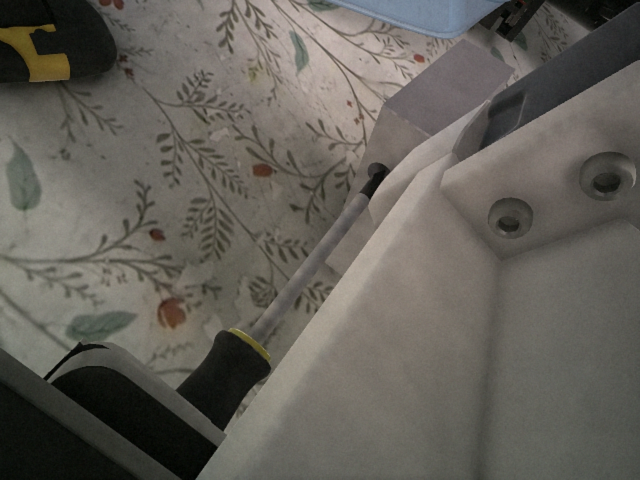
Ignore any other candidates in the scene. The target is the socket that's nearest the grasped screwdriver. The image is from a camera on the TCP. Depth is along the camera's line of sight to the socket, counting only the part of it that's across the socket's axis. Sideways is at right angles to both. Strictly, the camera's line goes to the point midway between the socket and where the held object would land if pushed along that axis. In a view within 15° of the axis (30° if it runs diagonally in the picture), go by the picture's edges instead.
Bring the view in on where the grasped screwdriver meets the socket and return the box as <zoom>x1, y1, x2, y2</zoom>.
<zoom>330, 120, 440, 230</zoom>
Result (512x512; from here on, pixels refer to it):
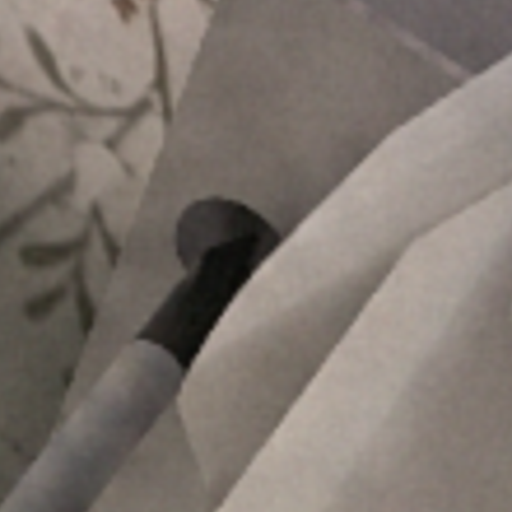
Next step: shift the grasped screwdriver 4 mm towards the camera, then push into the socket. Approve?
Not yet. That move goes the wrong way. Tilt the grasped screwdriver's rear end 7° up in the image and 8° towards the camera, pivoting on its leading end. Move the grasped screwdriver 4 mm away from the camera. Then guide it straight in.
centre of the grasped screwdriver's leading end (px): (253, 237)
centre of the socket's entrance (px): (232, 256)
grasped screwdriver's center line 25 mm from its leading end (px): (79, 462)
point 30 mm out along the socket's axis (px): (9, 472)
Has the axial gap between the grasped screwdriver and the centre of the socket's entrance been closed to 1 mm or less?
yes
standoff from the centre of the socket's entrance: 1 mm
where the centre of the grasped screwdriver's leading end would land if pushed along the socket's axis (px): (259, 231)
